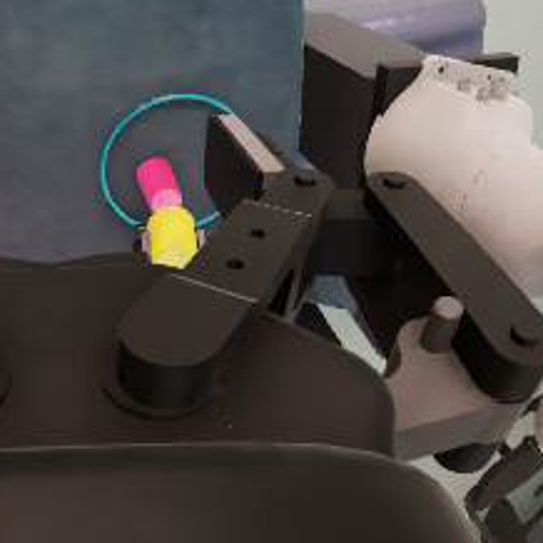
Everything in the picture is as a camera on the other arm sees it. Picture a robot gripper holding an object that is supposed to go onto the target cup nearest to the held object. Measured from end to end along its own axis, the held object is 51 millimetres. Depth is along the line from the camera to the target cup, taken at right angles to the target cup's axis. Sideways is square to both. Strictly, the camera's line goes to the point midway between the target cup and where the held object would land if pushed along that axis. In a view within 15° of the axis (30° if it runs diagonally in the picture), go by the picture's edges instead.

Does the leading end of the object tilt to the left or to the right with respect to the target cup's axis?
Right
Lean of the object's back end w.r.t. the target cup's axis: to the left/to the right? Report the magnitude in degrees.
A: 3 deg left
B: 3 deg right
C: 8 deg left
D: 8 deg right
C
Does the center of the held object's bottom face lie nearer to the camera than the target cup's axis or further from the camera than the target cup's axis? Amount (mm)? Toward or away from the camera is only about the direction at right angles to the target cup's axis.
Can't tell exactly from this view: somewhere between 0 mm and 11 mm further. A closer look or another angle would help.
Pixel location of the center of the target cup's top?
(166, 202)
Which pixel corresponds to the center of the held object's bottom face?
(170, 225)
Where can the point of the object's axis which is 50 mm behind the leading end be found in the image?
(174, 262)
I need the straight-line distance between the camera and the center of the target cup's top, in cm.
47.9 cm
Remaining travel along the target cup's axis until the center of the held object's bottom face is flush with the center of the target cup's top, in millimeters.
Can't tell exactly at this size: probably 0 to 42 mm. A closer look would settle it.
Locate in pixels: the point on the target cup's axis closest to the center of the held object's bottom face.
(174, 223)
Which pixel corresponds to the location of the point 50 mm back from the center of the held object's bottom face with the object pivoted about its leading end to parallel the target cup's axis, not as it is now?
(185, 262)
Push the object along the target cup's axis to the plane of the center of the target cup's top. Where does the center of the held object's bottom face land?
(162, 205)
